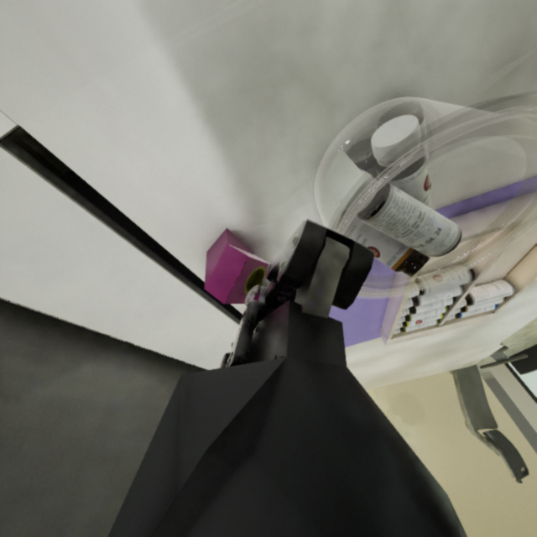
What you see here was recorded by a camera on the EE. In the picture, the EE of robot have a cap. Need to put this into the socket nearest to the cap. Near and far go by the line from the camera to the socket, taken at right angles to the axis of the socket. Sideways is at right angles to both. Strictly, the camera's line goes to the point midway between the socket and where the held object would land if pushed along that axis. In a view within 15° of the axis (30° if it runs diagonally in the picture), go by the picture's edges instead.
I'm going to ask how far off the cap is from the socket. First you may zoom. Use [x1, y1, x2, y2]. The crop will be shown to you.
[210, 250, 310, 350]
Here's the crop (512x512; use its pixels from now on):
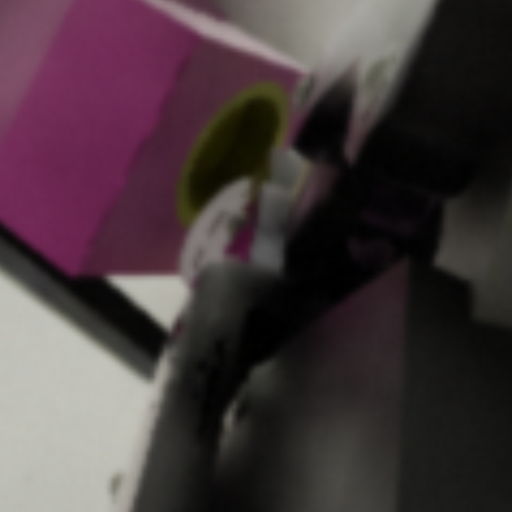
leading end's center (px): x=222, y=234
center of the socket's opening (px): x=235, y=157
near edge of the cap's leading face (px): x=196, y=218
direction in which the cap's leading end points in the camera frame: [-0.77, -0.44, 0.46]
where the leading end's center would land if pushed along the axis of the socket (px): x=191, y=212

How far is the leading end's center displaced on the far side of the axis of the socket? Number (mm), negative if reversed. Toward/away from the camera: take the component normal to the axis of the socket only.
-2

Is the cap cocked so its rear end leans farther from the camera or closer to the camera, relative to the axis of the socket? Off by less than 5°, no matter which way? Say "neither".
neither
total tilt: 2°
